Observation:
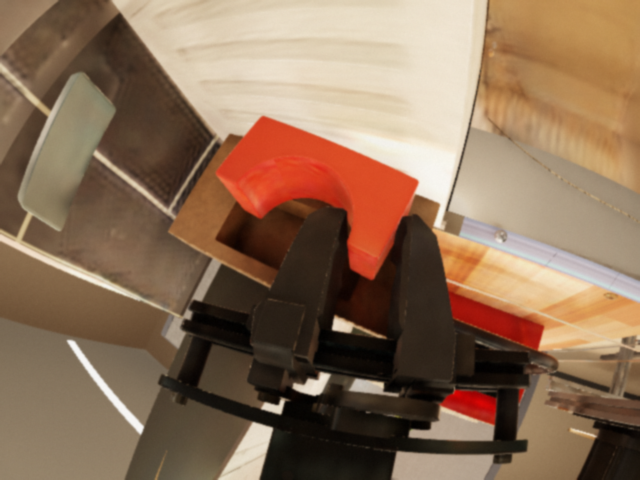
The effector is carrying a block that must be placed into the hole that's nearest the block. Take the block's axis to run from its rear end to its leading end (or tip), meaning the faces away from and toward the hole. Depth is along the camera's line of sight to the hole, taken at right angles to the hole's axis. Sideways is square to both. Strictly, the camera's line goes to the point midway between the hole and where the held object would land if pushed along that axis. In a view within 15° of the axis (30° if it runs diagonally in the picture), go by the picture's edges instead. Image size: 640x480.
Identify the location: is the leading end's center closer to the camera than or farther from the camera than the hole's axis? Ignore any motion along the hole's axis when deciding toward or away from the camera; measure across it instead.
Farther

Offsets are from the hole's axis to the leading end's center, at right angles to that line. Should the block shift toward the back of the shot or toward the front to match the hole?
Toward the front

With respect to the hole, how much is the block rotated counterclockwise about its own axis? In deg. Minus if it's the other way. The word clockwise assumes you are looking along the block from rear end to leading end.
-6.1

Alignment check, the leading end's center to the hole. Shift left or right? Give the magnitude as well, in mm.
14 mm left
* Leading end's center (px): (321, 213)
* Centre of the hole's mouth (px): (292, 236)
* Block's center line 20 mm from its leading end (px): (314, 189)
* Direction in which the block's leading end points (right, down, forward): [0.12, 0.33, 0.94]
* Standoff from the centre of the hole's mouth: 1 mm
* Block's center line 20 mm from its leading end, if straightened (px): (315, 189)
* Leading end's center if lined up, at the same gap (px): (291, 235)
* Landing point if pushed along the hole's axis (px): (322, 214)
